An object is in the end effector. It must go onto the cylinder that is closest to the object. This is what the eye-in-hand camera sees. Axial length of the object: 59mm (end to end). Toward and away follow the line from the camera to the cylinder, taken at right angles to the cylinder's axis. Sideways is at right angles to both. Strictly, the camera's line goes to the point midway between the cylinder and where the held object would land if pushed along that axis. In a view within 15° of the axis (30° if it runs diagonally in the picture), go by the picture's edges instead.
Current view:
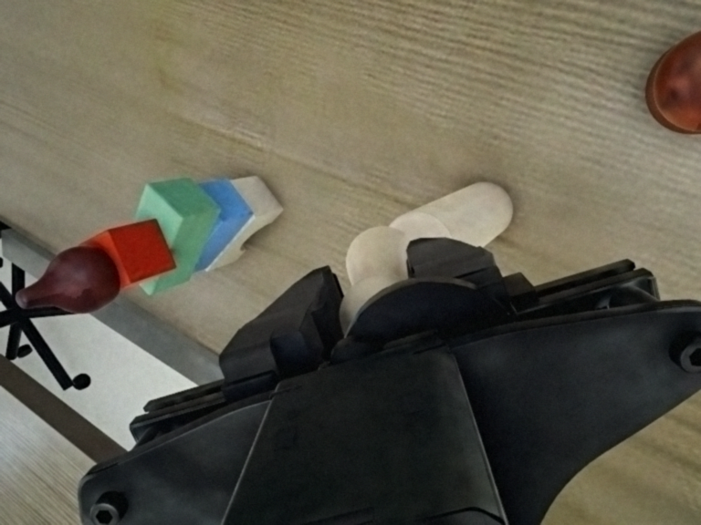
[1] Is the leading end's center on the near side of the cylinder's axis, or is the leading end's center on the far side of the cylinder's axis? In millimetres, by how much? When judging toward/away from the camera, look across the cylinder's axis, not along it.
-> 2 mm to the near side
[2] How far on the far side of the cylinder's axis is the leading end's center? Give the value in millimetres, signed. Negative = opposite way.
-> -2
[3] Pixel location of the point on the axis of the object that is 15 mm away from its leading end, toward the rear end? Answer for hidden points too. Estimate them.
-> (382, 275)
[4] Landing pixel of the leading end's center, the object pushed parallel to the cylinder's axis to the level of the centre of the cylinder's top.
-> (417, 242)
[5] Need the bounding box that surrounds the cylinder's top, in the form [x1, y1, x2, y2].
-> [381, 213, 453, 287]
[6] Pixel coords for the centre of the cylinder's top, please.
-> (416, 250)
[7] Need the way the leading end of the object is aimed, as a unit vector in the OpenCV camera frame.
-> [0.06, -0.27, 0.96]
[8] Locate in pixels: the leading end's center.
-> (382, 261)
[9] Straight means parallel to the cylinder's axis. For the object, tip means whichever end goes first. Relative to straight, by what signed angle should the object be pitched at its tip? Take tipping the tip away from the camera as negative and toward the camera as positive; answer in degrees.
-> +23°
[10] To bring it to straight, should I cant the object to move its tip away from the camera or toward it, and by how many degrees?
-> Tip toward the camera, 23°
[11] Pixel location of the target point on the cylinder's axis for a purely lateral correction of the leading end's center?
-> (381, 271)
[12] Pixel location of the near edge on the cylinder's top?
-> (447, 232)
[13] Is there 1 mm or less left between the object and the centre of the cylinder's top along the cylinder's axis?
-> no
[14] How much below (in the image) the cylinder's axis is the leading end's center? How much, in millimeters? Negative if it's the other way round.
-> -3
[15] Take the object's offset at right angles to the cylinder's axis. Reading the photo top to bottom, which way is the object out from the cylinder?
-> Toward the top
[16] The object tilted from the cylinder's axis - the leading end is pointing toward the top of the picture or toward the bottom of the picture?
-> up
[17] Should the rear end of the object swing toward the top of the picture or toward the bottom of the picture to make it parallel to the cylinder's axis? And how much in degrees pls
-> 14° up
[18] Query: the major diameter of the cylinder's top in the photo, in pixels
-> 77
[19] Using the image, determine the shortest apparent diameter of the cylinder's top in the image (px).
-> 69
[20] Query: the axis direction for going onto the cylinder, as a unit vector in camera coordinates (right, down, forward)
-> [0.50, -0.26, 0.83]
